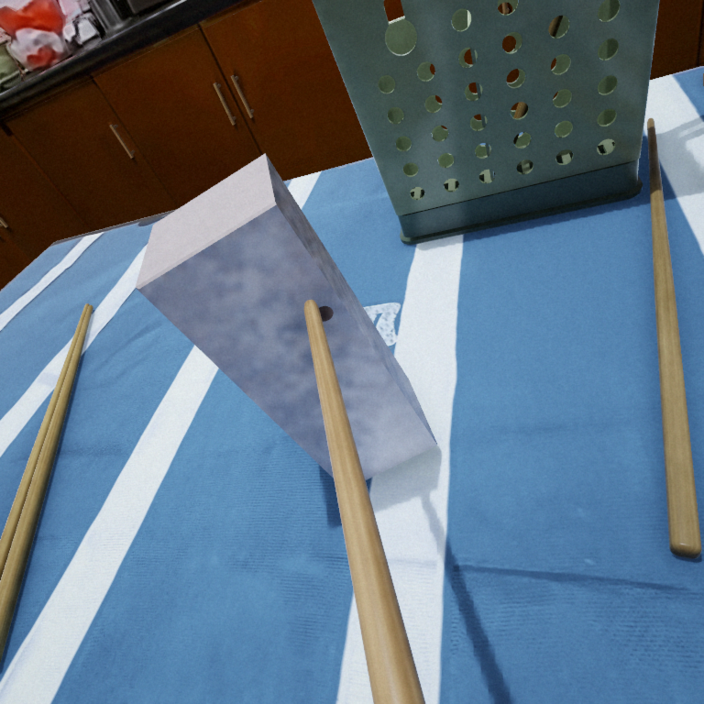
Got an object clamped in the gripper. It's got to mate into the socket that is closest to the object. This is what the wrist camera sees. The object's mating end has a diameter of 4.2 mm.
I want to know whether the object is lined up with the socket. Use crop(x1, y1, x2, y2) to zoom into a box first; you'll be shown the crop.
crop(230, 240, 380, 390)
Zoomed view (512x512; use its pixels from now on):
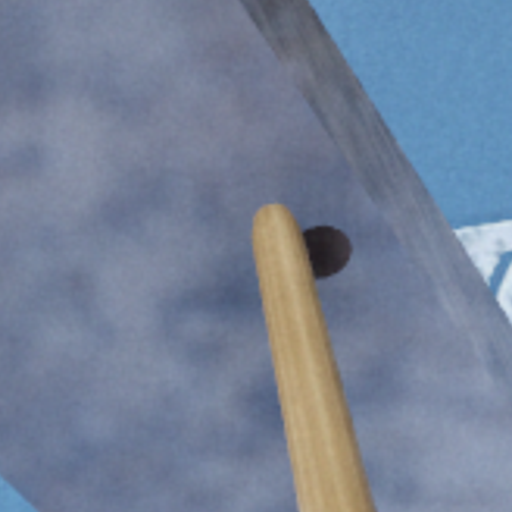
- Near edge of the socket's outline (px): (314, 226)
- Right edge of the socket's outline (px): (351, 244)
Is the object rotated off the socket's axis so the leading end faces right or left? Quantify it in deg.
Right, 0.5°
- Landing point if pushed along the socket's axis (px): (268, 197)
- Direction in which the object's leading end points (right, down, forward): [-0.18, -0.57, 0.80]
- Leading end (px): (272, 217)
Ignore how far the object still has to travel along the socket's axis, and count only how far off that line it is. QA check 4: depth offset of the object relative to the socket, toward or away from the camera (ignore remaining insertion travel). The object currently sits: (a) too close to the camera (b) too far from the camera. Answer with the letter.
a
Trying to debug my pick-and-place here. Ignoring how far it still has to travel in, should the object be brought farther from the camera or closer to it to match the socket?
Farther
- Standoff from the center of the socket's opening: 2.8 mm
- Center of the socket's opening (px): (320, 252)
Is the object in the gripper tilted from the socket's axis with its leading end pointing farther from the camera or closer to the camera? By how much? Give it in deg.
Farther, 3.7°
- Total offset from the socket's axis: 6.9 mm
